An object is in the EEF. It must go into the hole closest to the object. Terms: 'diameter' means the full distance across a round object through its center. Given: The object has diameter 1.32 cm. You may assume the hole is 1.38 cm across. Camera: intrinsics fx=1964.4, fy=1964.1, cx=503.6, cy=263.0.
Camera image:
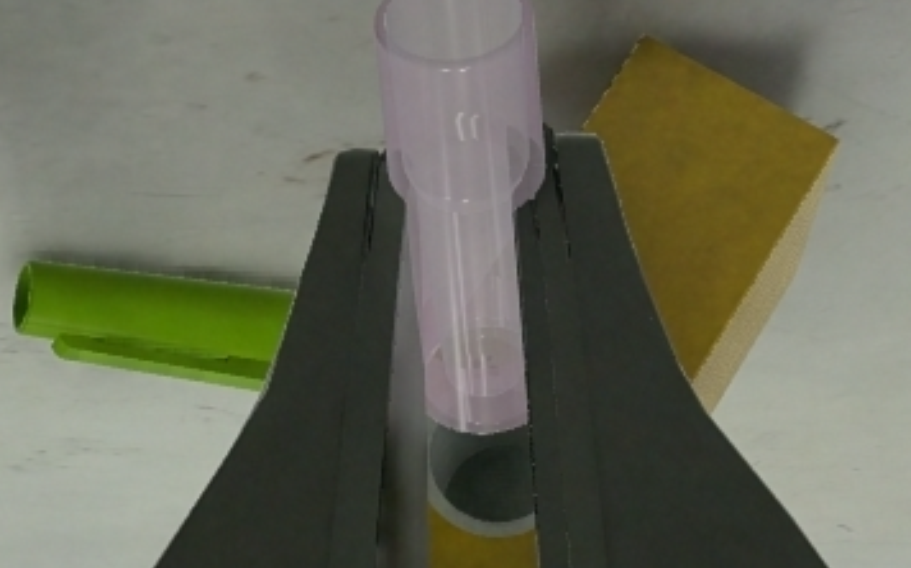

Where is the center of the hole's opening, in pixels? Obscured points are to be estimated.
x=498, y=454
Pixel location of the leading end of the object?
x=485, y=376
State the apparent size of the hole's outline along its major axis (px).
137 px
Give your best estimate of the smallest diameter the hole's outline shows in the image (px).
133 px
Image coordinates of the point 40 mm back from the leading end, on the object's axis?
x=453, y=14
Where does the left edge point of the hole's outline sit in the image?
x=429, y=455
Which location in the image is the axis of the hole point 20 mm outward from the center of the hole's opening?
x=490, y=402
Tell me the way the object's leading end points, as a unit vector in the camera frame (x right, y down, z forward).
[0.05, 0.69, 0.72]
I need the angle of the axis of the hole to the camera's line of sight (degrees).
14 deg
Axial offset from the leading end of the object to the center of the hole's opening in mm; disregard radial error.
Unclear when looking along the axis: about 17 to 38 mm. A side view would settle it.
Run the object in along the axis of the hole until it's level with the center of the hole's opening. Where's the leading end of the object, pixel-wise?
x=497, y=454
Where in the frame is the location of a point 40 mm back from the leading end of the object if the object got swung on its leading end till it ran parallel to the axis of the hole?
x=461, y=213
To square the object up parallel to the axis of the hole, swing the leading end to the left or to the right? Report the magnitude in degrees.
Left, 1 deg
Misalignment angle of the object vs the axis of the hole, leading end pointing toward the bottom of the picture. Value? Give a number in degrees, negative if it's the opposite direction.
25
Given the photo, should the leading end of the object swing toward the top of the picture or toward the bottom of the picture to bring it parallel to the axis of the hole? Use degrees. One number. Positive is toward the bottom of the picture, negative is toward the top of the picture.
-25
